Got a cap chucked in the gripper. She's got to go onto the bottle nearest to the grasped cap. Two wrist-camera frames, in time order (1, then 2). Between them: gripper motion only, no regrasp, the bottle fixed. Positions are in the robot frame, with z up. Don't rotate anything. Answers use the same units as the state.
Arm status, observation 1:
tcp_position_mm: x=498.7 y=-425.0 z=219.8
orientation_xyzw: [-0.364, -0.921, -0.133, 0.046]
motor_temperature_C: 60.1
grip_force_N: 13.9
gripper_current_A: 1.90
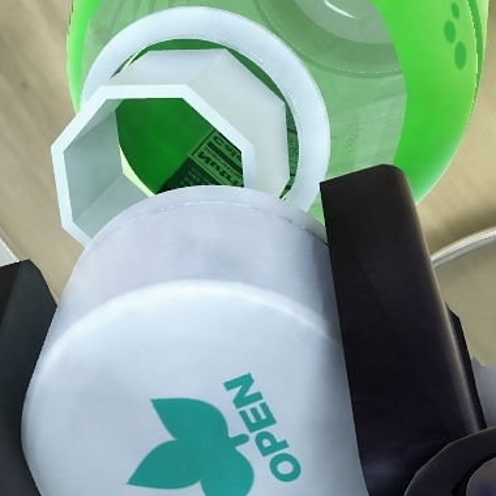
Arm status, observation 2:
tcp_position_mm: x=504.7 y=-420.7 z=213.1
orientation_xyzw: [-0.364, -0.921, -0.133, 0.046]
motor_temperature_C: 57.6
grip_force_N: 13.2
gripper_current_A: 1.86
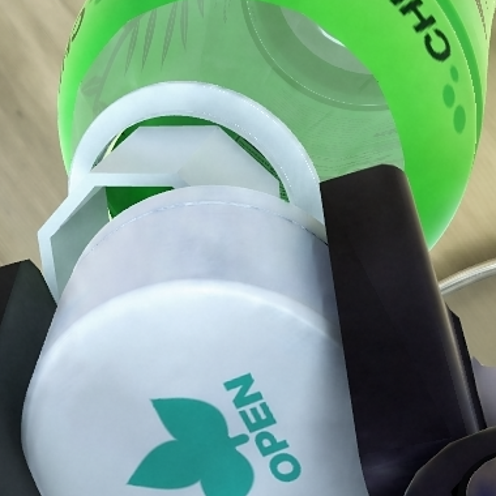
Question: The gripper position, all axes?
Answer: x=504.7 y=-420.7 z=213.1
